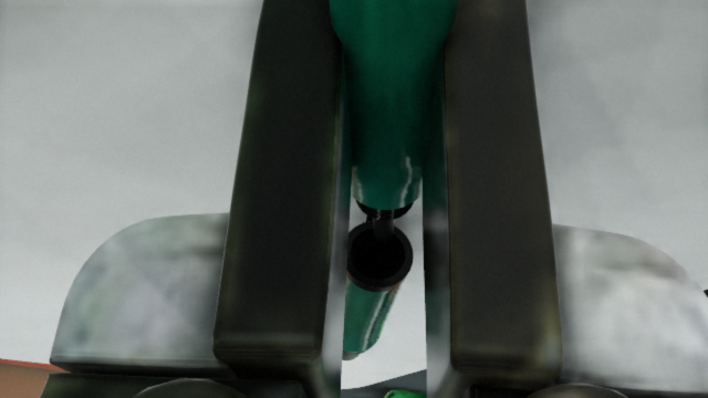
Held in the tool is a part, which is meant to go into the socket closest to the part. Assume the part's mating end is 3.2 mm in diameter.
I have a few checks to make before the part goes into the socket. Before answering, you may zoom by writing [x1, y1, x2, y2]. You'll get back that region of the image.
[270, 80, 520, 330]
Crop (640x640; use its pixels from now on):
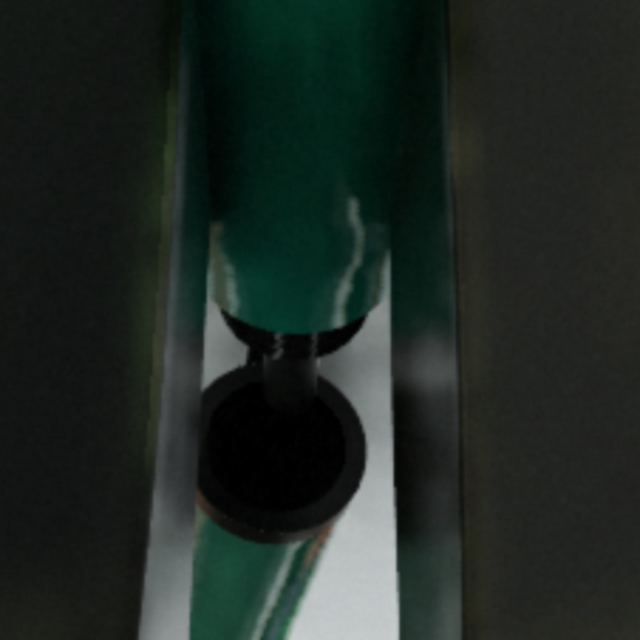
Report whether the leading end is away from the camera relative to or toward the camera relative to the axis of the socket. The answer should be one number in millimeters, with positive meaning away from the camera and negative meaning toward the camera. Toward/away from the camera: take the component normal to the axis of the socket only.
3.4
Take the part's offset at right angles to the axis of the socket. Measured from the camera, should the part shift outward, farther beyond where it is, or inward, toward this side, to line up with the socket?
Inward
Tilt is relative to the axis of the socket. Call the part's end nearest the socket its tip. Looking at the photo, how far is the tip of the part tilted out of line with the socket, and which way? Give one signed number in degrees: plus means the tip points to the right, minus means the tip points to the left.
5°
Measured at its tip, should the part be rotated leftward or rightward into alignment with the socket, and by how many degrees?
Leftward, 5°
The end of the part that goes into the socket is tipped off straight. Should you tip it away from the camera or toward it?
toward
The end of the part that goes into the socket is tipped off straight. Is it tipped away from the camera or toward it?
away
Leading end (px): (290, 390)
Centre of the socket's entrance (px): (275, 444)
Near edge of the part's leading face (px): (282, 414)
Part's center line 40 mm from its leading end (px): (304, 36)
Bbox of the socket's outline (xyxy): [206, 380, 345, 510]
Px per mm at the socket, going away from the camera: 15.0
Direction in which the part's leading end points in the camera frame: [0.03, 0.39, 0.92]
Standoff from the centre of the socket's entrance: 0.8 mm
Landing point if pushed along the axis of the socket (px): (288, 396)
